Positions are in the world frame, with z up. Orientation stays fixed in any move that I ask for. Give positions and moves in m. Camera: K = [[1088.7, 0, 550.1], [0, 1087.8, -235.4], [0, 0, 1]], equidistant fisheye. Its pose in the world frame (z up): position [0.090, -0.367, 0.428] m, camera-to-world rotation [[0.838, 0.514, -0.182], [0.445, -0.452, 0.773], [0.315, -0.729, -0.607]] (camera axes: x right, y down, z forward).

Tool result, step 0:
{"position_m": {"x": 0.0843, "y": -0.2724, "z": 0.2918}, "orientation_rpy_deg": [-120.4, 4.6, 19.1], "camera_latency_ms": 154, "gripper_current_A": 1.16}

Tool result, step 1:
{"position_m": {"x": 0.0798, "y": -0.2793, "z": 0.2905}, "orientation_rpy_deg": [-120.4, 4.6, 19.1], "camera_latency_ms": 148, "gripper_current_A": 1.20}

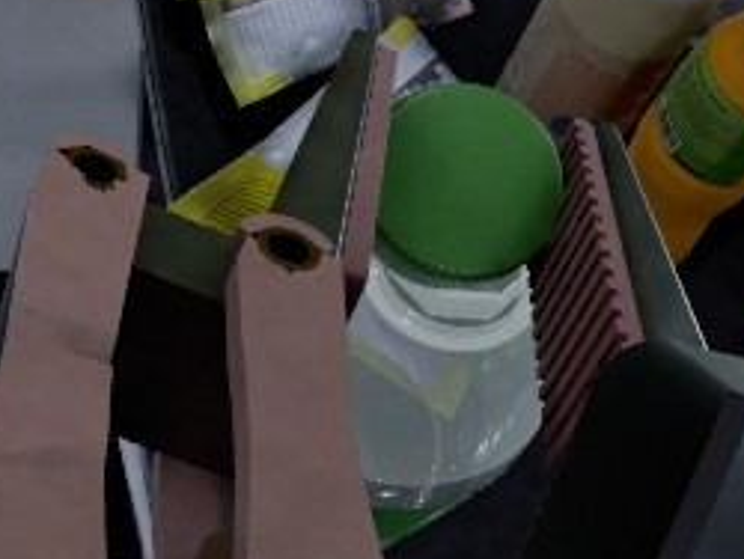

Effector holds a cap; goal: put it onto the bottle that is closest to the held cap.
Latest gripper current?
1.20 A

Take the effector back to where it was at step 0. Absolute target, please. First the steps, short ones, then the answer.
Now at {"x": 0.0798, "y": -0.2793, "z": 0.2905}
Move by {"x": 0.0045, "y": 0.0069, "z": 0.0013}
x: 0.0798 + 0.0045 = 0.0843
y: -0.2793 + 0.0069 = -0.2724
z: 0.2905 + 0.0013 = 0.2918
Answer: {"x": 0.0843, "y": -0.2724, "z": 0.2918}

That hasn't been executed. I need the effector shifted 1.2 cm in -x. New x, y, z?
{"x": 0.0678, "y": -0.2793, "z": 0.2905}

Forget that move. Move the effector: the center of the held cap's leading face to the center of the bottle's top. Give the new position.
{"x": 0.0861, "y": -0.2794, "z": 0.2852}
